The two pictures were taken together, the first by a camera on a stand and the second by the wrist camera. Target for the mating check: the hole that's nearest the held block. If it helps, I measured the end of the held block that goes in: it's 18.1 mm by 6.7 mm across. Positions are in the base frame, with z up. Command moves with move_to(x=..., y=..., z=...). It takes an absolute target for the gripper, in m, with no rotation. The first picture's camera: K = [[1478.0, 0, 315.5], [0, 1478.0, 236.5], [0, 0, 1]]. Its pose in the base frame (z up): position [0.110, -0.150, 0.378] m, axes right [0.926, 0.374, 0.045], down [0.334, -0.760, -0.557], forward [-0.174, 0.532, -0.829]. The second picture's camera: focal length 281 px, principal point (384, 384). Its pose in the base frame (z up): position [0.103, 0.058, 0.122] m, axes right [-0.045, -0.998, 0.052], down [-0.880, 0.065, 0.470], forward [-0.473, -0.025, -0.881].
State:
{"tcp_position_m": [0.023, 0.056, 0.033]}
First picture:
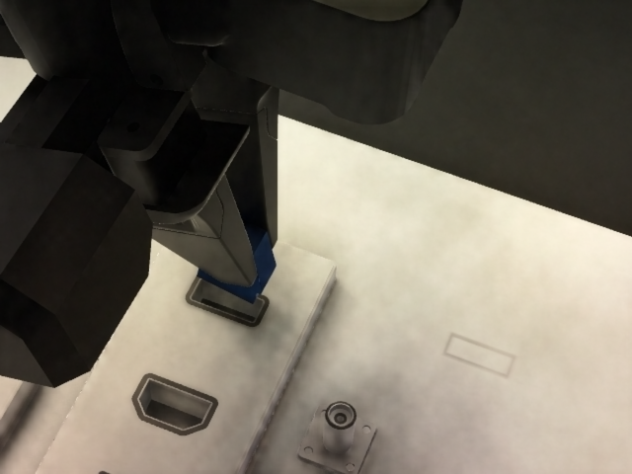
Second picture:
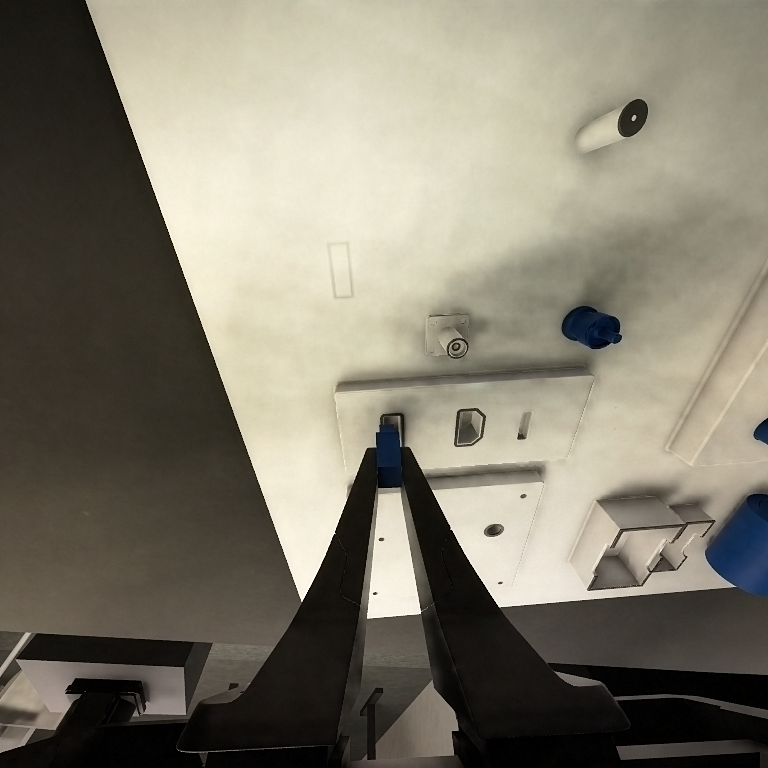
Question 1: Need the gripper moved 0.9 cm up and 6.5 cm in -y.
move_to(x=0.023, y=-0.009, z=0.042)
